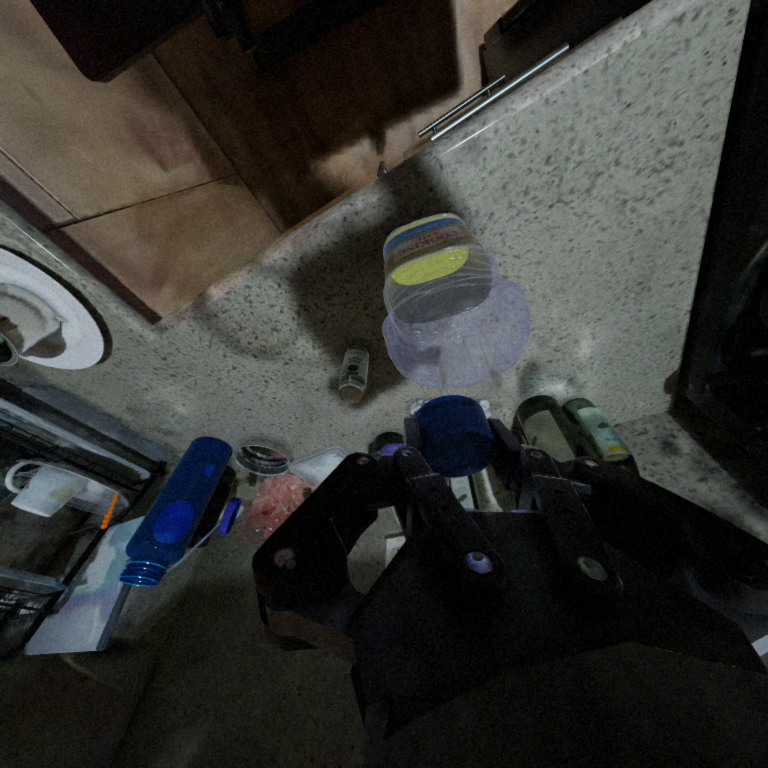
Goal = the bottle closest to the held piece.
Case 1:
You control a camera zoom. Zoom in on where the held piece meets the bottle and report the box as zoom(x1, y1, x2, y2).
zoom(400, 290, 580, 470)
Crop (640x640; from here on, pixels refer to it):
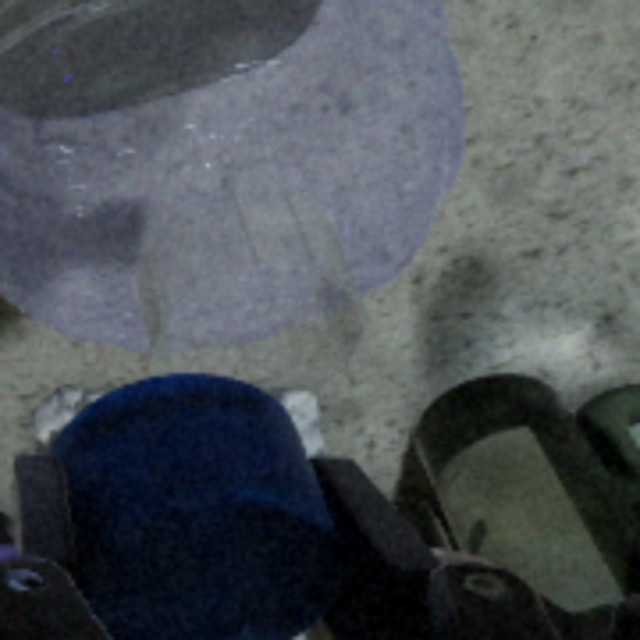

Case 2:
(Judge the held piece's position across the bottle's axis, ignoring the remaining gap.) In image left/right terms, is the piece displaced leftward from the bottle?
Yes

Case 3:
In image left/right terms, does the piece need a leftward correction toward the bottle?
No

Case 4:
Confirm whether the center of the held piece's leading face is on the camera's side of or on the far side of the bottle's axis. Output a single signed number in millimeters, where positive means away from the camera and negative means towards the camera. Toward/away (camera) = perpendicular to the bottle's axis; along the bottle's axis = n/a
6.3

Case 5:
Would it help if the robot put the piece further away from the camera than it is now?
No

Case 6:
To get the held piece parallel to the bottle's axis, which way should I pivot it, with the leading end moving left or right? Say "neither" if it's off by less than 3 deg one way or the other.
neither
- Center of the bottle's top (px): (260, 345)
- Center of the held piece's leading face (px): (170, 459)
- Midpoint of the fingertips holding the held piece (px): (176, 505)
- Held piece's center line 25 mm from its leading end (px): (200, 587)
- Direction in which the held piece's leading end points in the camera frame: [-0.01, -0.67, 0.75]
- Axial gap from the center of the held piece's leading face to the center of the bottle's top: 14.9 mm
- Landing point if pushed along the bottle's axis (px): (157, 395)
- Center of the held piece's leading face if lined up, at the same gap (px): (280, 409)
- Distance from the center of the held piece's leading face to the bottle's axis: 19.9 mm
